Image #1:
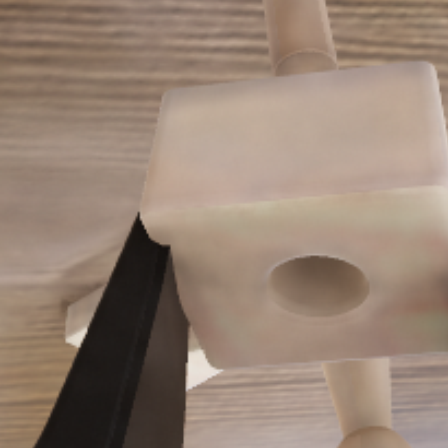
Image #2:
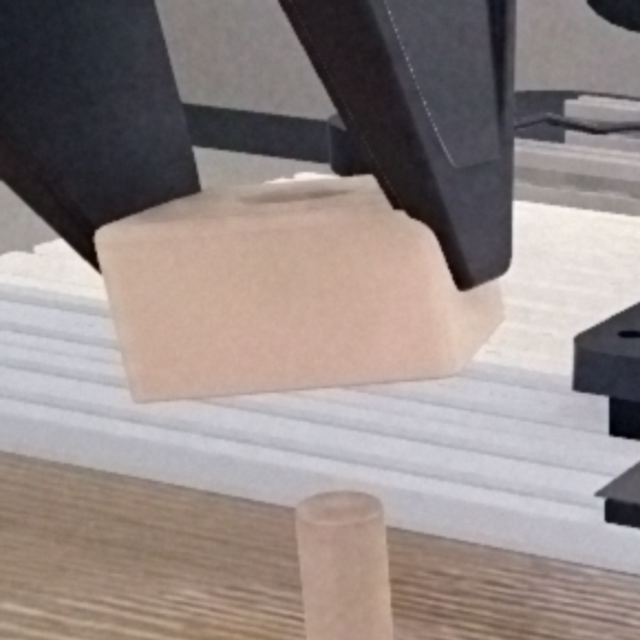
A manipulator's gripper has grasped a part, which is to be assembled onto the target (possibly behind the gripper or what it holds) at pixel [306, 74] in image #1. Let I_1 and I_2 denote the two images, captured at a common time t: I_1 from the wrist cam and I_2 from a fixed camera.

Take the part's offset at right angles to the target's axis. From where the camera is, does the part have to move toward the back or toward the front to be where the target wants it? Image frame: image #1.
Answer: back

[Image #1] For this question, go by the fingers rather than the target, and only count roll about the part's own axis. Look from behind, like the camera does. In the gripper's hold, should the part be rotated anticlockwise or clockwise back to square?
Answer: It should be rotated clockwise by 10 degrees.

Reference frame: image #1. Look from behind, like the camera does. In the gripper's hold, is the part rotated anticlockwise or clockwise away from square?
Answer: It's rotated anticlockwise by 10 degrees.

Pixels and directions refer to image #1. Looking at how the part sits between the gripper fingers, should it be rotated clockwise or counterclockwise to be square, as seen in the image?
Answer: Clockwise

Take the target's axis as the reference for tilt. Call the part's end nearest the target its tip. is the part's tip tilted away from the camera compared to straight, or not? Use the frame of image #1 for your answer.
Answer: yes

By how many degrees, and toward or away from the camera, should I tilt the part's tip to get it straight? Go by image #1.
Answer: 4 degrees, toward the camera.

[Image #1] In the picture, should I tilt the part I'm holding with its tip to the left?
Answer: Yes

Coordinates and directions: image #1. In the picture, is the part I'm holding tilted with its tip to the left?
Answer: No

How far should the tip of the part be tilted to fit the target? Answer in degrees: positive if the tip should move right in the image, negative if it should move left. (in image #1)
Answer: -8°
